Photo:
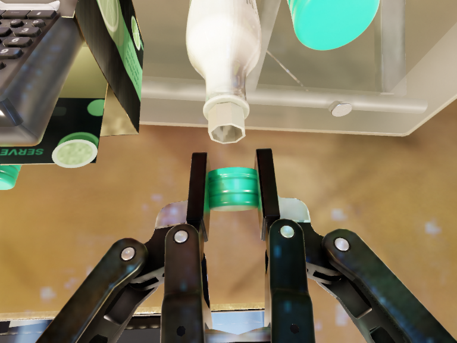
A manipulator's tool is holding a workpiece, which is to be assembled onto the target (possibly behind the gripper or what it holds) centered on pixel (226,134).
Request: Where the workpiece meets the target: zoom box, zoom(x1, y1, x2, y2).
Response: zoom(160, 90, 320, 250)
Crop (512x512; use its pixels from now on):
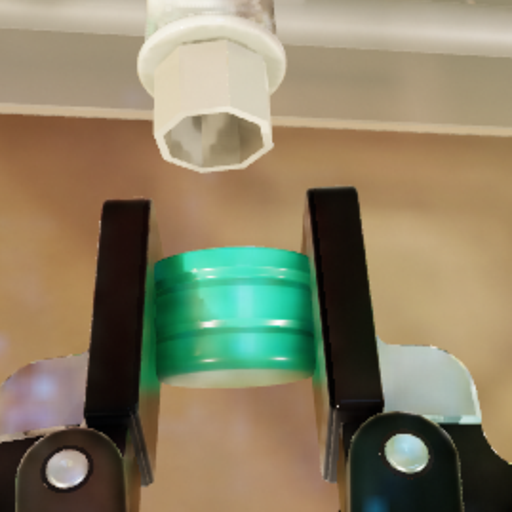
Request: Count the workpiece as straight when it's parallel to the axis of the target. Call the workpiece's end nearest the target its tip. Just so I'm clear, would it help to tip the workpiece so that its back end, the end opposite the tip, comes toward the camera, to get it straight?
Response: Yes
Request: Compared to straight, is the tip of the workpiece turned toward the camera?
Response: Yes
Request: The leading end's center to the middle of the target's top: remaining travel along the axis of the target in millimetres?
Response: 25.6 mm
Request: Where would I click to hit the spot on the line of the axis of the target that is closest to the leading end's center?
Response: (218, 280)
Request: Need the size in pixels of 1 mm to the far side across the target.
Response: 3.3
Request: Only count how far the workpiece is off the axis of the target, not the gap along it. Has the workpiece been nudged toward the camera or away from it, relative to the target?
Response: Toward it
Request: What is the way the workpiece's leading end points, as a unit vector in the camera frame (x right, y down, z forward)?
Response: [-0.04, -0.97, 0.26]
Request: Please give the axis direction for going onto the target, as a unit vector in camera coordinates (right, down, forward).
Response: [-0.03, -0.90, 0.43]
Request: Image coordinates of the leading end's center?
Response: (231, 268)
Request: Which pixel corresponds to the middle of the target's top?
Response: (213, 141)
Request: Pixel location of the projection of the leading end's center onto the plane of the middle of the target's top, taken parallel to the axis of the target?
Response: (226, 126)
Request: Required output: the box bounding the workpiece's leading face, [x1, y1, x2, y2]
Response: [147, 245, 316, 287]
